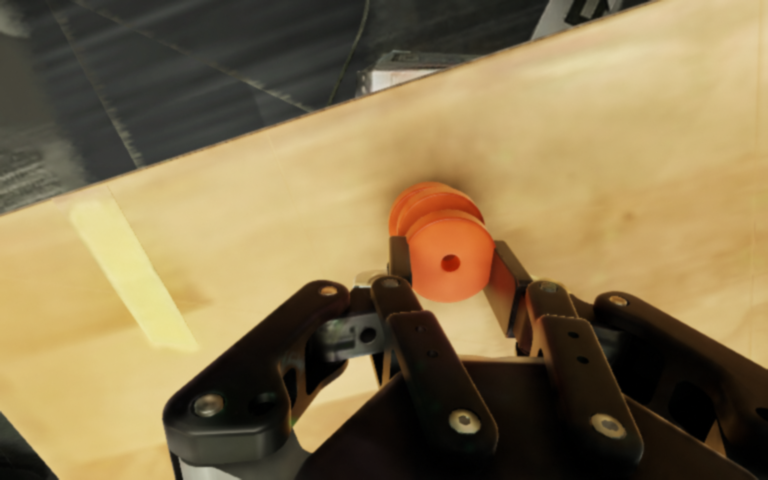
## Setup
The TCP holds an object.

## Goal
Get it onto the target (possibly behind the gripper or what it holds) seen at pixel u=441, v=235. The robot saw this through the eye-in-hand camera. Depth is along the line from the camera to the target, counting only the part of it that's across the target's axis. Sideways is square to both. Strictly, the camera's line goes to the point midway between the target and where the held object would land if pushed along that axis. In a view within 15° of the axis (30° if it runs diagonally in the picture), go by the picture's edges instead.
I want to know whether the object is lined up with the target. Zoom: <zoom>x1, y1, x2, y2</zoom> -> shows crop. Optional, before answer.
<zoom>360, 150, 560, 350</zoom>
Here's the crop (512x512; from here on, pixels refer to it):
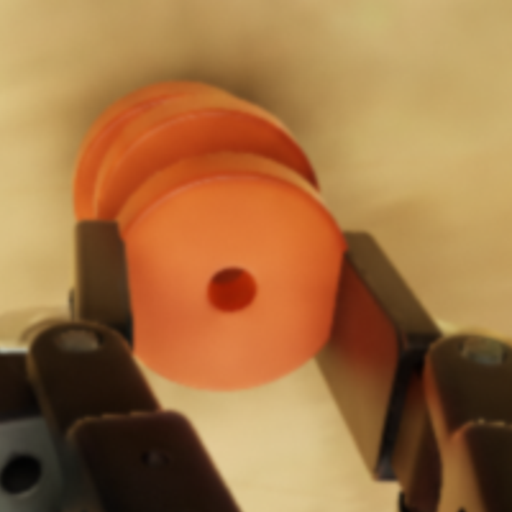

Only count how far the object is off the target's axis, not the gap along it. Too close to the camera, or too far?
Too far.

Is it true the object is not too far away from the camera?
No

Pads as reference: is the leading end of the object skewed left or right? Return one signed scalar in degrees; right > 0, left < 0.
0
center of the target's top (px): (209, 219)
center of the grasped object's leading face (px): (220, 260)
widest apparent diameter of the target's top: 229 px
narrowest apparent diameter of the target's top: 207 px
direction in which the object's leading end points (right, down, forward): [0.00, -0.39, 0.92]
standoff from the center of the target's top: 6 mm
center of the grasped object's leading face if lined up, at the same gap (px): (214, 234)
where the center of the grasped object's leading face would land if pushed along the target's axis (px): (214, 244)
